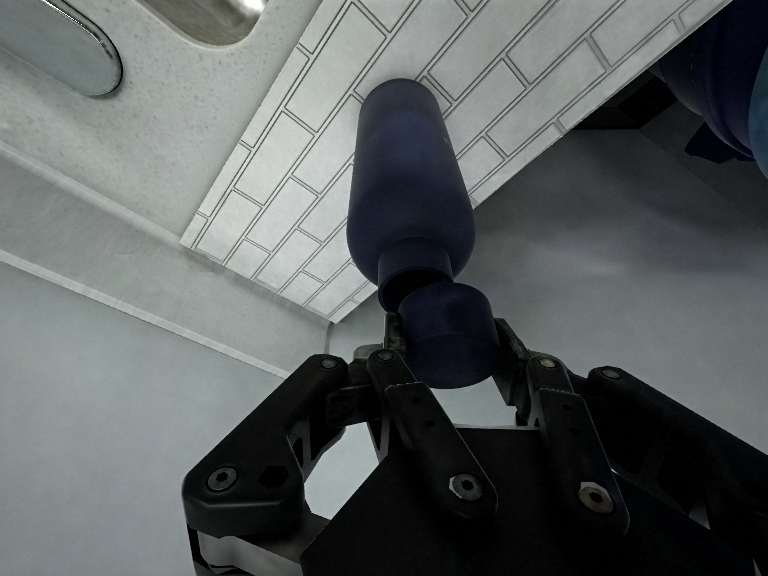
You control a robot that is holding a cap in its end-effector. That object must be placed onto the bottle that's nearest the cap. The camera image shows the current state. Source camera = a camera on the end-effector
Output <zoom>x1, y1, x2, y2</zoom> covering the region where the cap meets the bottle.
<zoom>340, 210, 570, 440</zoom>
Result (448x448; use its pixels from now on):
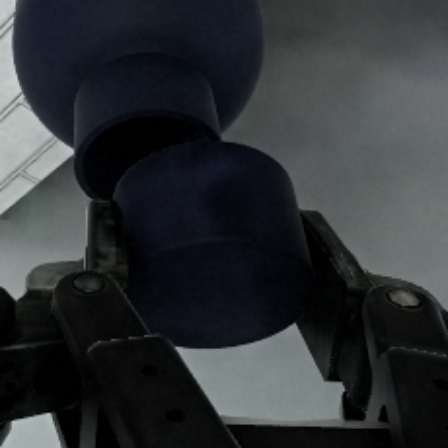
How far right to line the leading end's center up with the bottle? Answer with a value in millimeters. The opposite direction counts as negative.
-11.2
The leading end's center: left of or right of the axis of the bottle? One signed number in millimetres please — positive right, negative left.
11.2
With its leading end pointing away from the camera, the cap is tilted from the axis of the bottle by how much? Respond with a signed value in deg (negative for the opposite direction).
-1
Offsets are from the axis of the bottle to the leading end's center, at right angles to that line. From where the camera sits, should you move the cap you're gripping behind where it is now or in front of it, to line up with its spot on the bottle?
In front
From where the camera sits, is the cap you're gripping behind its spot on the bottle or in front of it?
Behind
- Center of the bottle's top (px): (149, 166)
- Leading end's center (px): (201, 201)
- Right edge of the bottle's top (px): (226, 156)
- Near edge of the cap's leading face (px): (195, 138)
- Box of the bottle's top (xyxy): [75, 110, 225, 215]
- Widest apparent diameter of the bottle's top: 151 px
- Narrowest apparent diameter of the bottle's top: 105 px
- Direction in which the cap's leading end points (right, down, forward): [0.02, -0.72, 0.69]
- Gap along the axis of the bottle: 8.5 mm
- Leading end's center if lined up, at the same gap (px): (152, 192)
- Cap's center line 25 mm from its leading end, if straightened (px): (215, 289)
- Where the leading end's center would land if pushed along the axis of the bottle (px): (197, 175)
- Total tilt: 2 degrees
